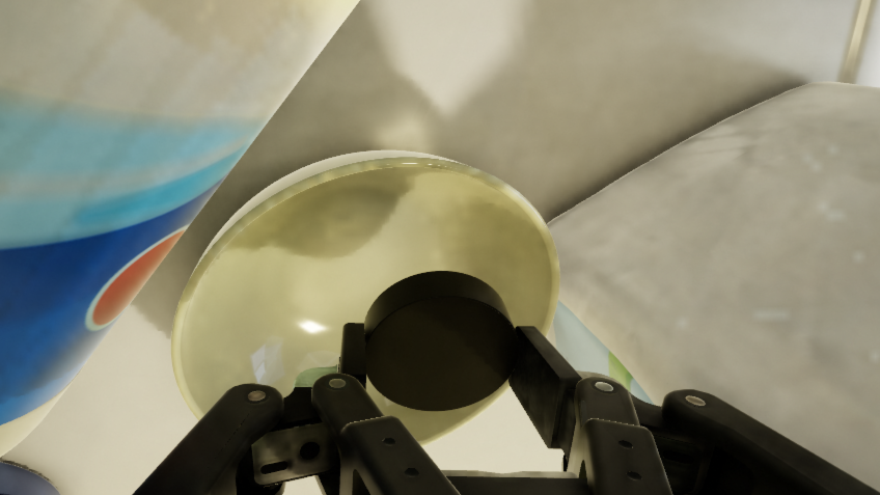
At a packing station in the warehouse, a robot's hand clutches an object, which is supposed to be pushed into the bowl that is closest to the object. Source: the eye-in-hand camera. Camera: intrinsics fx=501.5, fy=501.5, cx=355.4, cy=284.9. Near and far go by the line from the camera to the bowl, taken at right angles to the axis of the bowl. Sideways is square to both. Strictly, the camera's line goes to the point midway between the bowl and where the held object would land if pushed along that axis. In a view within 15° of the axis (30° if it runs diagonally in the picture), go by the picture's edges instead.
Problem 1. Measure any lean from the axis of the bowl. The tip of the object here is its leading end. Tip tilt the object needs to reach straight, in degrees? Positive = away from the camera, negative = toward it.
-7°
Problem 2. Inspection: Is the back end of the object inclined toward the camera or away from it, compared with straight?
The back end is inclined 7° toward the camera.
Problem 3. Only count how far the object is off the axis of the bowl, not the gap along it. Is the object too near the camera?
Yes
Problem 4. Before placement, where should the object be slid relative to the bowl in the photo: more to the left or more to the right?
It should be slid more to the left.
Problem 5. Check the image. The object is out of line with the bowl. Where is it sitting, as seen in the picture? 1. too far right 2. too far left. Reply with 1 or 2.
1
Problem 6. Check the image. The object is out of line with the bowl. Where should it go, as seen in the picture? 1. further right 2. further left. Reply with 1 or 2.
2
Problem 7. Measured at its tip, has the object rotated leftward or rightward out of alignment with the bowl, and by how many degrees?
Rightward, 12°
